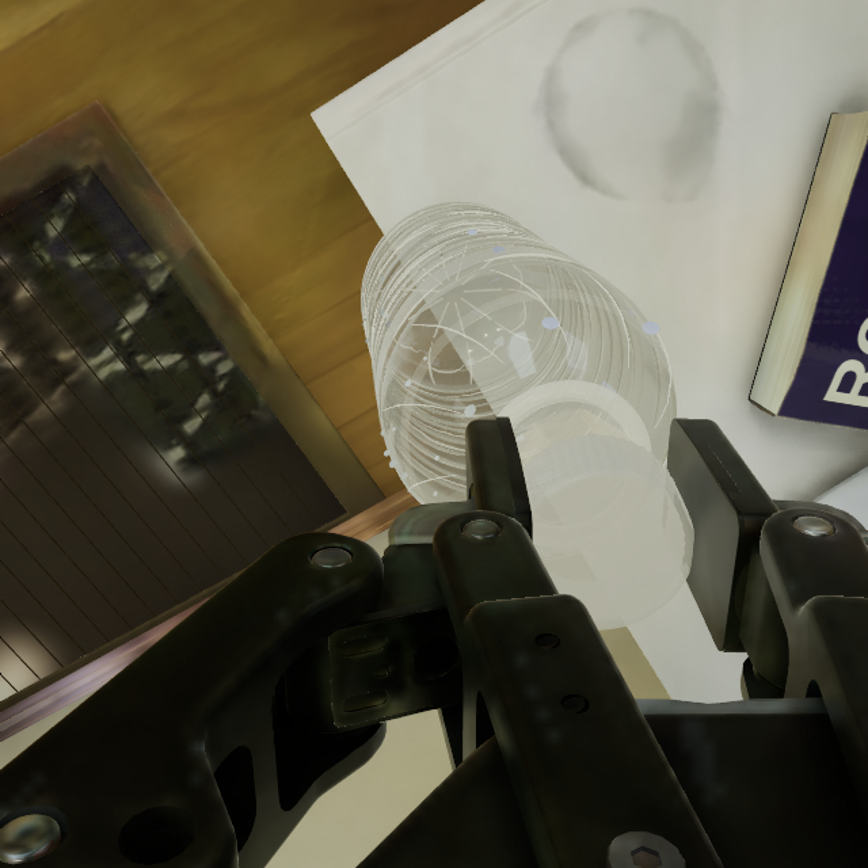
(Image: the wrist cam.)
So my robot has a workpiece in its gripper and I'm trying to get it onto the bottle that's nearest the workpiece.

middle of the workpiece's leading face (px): (590, 514)
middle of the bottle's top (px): (582, 492)
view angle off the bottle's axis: 26°
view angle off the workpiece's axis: 29°
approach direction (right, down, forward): [-0.10, -0.32, 0.94]
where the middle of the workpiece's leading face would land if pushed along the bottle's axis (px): (584, 504)
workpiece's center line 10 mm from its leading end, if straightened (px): (606, 539)
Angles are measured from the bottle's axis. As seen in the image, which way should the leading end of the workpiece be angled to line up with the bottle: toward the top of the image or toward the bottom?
bottom
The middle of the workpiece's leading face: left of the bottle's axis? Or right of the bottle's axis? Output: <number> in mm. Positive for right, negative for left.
0
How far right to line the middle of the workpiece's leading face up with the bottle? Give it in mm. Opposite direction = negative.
0
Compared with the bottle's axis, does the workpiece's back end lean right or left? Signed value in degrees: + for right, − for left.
-6
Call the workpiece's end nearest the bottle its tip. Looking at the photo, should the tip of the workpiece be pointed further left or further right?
It should be pointed further left.
